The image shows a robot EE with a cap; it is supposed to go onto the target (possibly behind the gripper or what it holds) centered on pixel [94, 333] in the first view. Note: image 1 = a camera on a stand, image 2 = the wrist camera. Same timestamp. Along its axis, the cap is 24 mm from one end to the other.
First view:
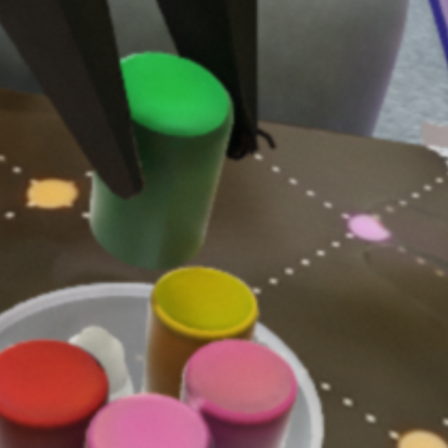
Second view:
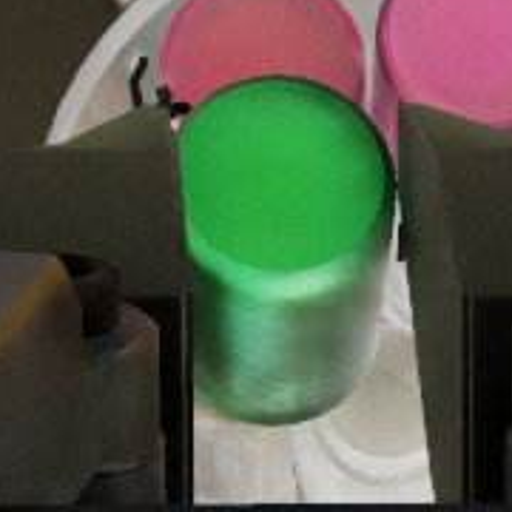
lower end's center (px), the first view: [148, 225]
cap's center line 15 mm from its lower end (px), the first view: [161, 146]
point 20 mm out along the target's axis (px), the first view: [95, 224]
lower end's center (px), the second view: [269, 319]
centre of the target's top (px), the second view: [386, 369]
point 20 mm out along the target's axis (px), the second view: [389, 308]
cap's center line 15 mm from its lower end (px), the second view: [275, 229]
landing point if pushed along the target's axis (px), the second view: [273, 370]
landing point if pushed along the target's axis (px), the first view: [142, 313]

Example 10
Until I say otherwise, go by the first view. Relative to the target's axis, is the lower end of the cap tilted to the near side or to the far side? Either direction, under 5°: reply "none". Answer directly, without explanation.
far side

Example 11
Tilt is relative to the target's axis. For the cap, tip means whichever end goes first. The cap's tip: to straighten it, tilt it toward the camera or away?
Toward, by 11°.

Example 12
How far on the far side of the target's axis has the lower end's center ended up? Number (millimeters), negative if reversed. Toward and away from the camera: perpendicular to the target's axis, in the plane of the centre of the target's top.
5

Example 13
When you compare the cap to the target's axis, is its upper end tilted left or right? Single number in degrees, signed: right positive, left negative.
4

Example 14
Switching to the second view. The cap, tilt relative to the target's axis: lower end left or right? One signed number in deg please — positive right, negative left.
-3

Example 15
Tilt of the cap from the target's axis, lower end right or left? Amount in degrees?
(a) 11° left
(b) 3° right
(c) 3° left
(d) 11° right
c
